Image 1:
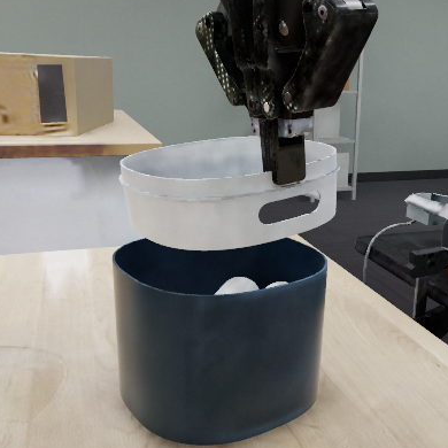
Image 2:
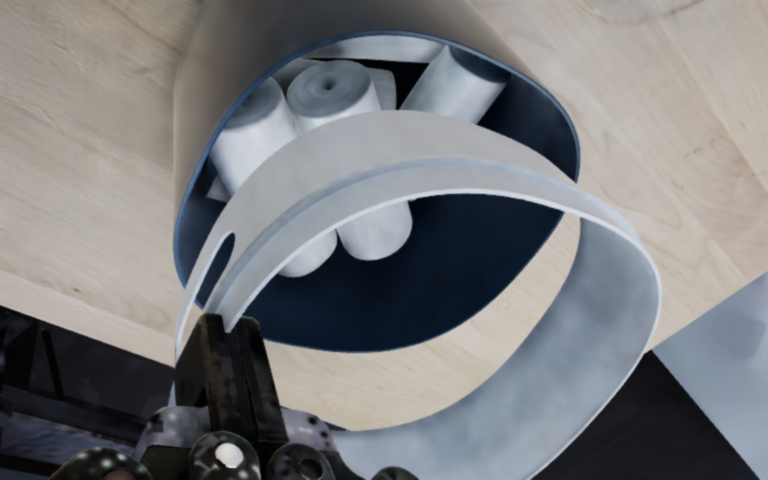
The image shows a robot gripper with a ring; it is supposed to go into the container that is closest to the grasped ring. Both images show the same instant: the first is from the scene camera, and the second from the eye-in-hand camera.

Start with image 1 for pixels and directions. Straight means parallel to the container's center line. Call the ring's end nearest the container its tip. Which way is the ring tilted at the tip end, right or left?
Right
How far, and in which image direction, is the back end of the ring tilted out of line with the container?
5° to the left
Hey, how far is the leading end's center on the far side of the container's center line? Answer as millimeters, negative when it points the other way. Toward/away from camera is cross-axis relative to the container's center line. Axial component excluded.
4
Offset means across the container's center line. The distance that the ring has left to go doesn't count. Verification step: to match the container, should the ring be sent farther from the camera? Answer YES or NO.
NO
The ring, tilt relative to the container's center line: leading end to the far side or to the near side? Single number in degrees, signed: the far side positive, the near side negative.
3
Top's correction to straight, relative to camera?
3° away from the camera.
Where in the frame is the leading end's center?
[233, 214]
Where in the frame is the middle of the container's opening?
[220, 256]
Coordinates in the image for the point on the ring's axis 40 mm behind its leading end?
[228, 155]
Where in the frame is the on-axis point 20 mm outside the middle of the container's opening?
[220, 227]
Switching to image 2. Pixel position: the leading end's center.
[389, 300]
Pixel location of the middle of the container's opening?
[383, 223]
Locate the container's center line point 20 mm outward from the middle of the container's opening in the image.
[399, 263]
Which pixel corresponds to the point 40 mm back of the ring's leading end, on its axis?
[433, 395]
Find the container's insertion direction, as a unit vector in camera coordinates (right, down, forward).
[-0.25, -0.66, 0.71]
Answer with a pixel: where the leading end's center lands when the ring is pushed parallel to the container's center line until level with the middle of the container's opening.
[369, 242]
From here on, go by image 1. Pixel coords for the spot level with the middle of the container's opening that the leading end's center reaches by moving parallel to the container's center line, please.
[232, 254]
